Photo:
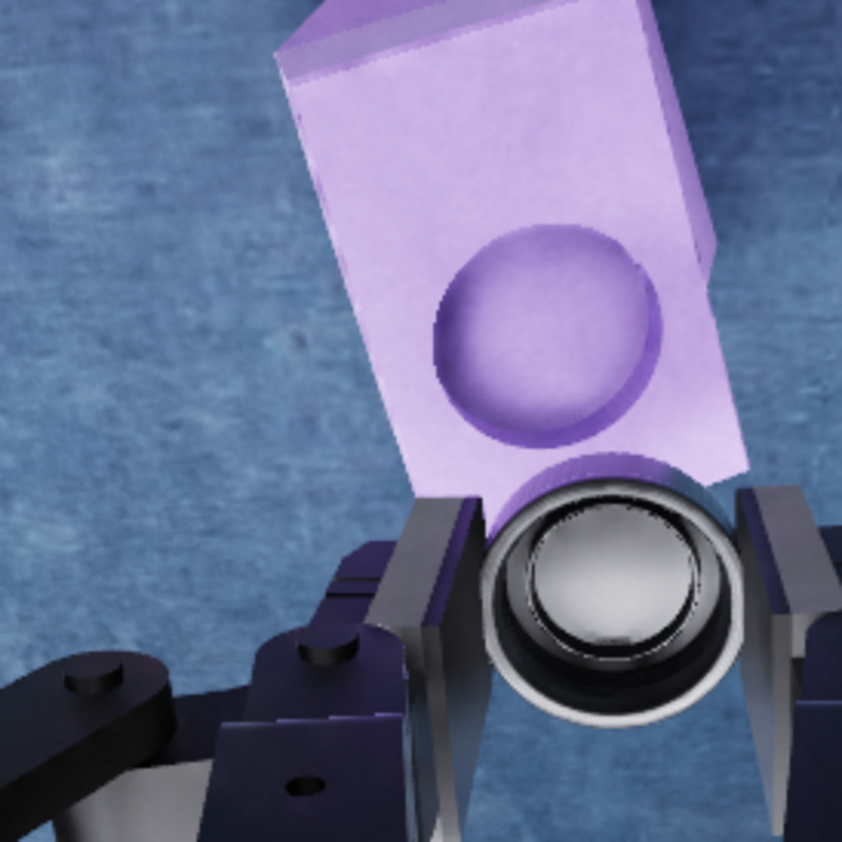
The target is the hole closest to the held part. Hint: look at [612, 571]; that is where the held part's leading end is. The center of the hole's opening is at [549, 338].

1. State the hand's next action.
Tilt the held part's tail end 16 degrees to the right and 5 degrees toward the bottom of the picture, pivoting on its leading end. Move the held part 1 mm to the right and 18 mm toward the top of the picture. Then slide it straight in.

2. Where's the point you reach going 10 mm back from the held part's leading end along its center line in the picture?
[612, 607]

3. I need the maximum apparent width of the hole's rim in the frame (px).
236

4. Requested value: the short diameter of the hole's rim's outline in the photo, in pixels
218

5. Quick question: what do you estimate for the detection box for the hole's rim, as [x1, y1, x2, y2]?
[433, 223, 662, 448]

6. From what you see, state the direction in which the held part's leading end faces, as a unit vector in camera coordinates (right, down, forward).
[-0.05, -0.18, 0.98]

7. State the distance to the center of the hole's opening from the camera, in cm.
18.5 cm

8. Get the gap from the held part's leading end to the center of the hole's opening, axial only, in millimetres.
30

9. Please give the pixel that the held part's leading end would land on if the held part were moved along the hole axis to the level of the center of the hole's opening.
[549, 470]

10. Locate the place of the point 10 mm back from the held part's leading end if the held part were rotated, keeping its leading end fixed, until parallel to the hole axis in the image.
[638, 612]
